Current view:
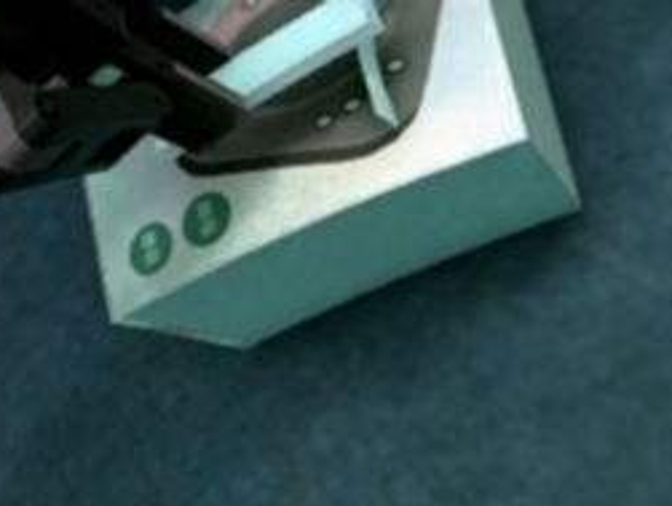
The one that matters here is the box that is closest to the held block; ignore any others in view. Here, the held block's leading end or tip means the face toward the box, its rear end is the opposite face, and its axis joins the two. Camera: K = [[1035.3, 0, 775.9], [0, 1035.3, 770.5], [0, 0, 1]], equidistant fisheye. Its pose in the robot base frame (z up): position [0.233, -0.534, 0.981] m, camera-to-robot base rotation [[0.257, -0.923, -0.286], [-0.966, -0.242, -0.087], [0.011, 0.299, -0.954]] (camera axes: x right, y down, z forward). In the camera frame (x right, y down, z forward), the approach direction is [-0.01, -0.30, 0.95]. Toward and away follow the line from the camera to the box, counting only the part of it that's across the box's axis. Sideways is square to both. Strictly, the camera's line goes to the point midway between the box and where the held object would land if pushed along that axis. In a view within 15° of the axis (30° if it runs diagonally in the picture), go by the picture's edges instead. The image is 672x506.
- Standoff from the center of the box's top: 23.6 mm
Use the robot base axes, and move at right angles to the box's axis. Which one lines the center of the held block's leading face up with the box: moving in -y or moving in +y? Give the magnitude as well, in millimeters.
+y, 11.4 mm
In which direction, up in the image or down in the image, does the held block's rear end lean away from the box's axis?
Up
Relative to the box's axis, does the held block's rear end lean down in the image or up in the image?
Up
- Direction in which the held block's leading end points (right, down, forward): [0.06, -0.09, 0.99]
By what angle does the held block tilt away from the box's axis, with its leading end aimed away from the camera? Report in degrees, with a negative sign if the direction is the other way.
-11
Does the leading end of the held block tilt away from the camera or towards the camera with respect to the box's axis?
Towards
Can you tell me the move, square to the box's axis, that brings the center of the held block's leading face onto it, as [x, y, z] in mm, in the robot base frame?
[1.7, 11.4, 0.0]
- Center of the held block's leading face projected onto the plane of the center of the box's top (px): (296, 97)
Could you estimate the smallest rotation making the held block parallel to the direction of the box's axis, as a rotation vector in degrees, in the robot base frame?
[7, -11, 0]
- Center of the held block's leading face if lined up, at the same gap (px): (238, 70)
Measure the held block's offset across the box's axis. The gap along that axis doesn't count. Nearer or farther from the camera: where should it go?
farther
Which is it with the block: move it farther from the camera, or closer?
Move it farther from the camera, 11.1 mm.
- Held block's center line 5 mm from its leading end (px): (259, 69)
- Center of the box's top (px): (269, 91)
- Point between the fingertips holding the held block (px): (205, 95)
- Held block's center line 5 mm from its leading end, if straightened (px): (259, 72)
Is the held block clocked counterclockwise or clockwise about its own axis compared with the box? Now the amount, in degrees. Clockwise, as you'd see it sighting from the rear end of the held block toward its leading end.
Counterclockwise, 9°
